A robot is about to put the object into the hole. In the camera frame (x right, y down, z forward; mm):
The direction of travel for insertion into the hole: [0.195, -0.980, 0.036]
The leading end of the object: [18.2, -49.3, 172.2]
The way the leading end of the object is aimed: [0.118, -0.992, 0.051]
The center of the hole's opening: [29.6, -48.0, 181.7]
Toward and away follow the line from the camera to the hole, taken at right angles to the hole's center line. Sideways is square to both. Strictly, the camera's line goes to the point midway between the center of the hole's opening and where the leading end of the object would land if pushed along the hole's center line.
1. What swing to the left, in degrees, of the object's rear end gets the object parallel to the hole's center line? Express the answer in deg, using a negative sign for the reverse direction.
5
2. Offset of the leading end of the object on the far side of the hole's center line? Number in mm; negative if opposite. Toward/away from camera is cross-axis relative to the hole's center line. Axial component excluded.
-10.4
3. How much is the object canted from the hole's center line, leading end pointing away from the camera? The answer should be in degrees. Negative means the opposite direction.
1
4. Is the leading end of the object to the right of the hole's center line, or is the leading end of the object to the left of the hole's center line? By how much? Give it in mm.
Left, 10.7 mm
